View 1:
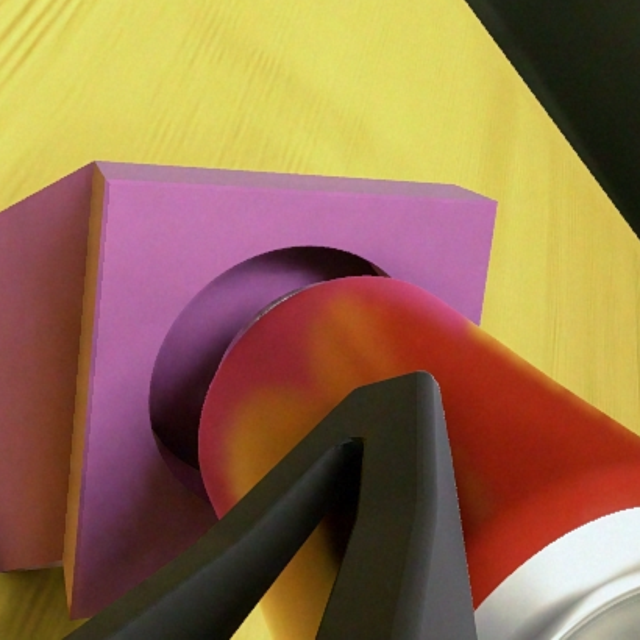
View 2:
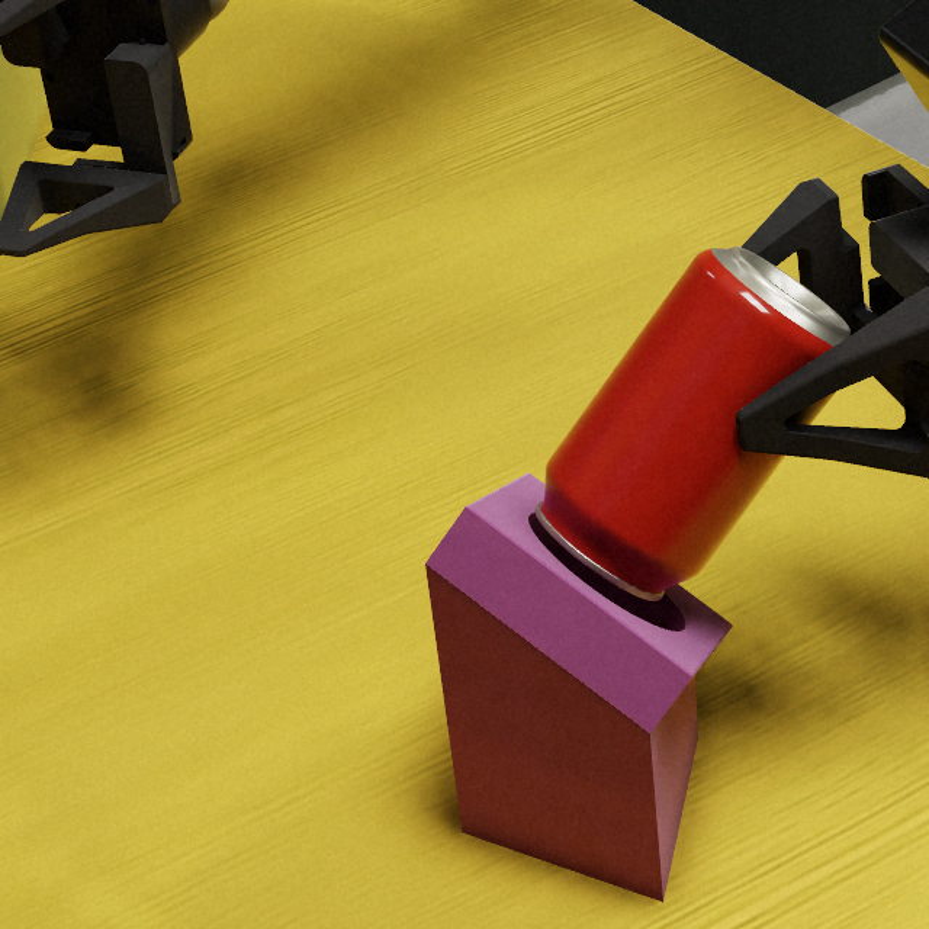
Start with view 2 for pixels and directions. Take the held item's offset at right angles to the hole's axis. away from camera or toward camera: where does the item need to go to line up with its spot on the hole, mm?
toward camera, 1.2 mm
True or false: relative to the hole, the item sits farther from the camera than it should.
True
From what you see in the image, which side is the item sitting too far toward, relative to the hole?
The left
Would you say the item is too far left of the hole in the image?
Yes
